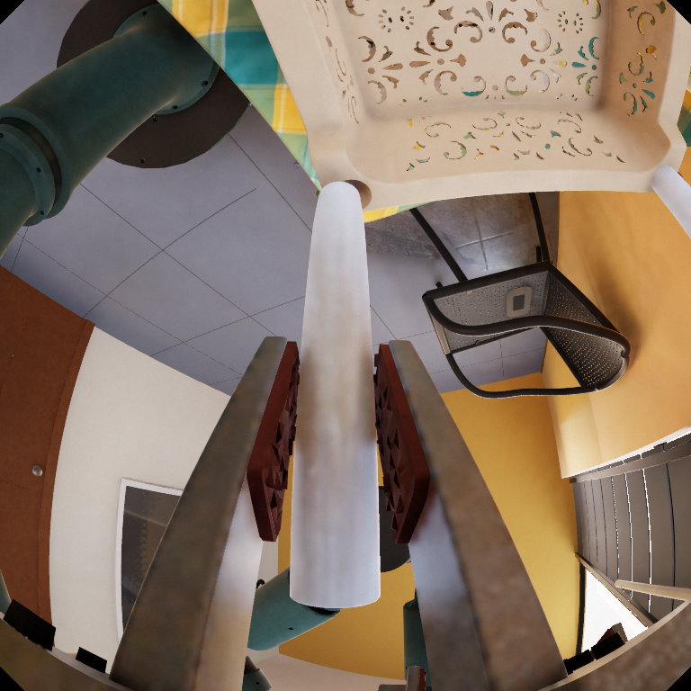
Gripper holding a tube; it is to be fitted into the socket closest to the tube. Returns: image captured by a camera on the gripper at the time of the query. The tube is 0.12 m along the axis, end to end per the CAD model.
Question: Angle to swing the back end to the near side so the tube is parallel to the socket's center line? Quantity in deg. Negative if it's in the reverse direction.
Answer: -1
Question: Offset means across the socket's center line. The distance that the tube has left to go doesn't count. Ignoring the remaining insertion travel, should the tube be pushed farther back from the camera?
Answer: Yes.
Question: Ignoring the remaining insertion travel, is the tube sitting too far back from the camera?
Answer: No.
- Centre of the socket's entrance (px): (351, 196)
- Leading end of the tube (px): (339, 197)
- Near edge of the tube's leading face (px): (338, 180)
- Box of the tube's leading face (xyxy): [318, 180, 360, 213]
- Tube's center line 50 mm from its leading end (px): (337, 305)
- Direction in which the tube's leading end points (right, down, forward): [0.00, -0.87, 0.50]
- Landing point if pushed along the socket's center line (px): (339, 186)
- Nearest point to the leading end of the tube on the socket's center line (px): (351, 208)
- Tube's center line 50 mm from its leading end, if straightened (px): (337, 307)
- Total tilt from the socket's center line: 1°
